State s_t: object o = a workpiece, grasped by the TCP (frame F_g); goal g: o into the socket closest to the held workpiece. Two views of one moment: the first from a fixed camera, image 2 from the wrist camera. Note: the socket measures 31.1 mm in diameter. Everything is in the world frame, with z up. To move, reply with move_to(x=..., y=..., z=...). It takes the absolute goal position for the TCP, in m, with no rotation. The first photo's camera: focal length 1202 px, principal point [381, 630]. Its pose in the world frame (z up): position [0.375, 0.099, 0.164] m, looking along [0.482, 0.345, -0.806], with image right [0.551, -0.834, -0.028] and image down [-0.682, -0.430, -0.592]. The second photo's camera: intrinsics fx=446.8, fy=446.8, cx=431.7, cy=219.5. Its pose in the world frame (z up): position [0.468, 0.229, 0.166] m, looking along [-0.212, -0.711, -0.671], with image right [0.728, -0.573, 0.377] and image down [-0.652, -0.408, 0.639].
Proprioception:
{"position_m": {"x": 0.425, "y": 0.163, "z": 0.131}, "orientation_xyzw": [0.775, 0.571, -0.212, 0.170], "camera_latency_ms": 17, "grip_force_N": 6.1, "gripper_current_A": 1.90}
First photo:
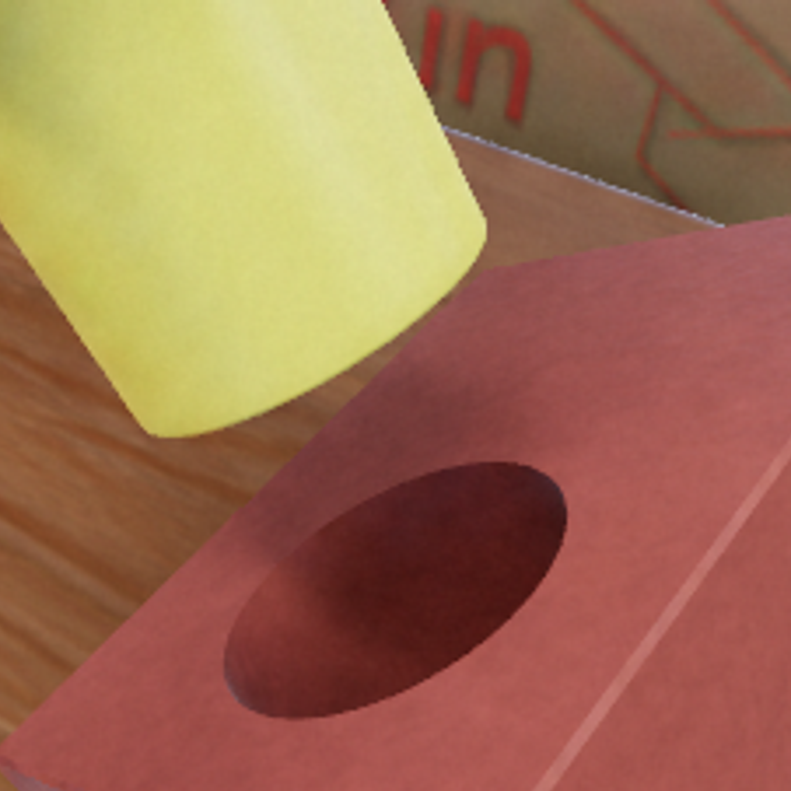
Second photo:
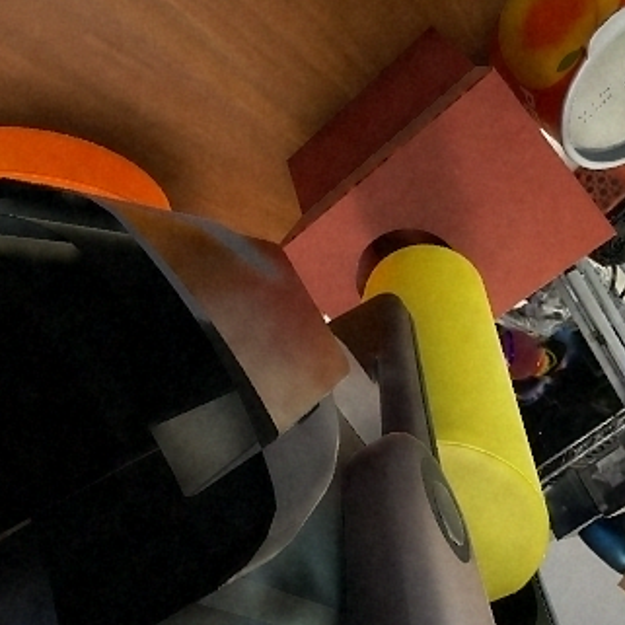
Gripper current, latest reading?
1.90 A

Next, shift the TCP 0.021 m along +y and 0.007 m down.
move_to(x=0.425, y=0.184, z=0.124)

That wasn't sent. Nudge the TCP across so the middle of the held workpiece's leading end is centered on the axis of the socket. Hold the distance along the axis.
move_to(x=0.419, y=0.163, z=0.131)
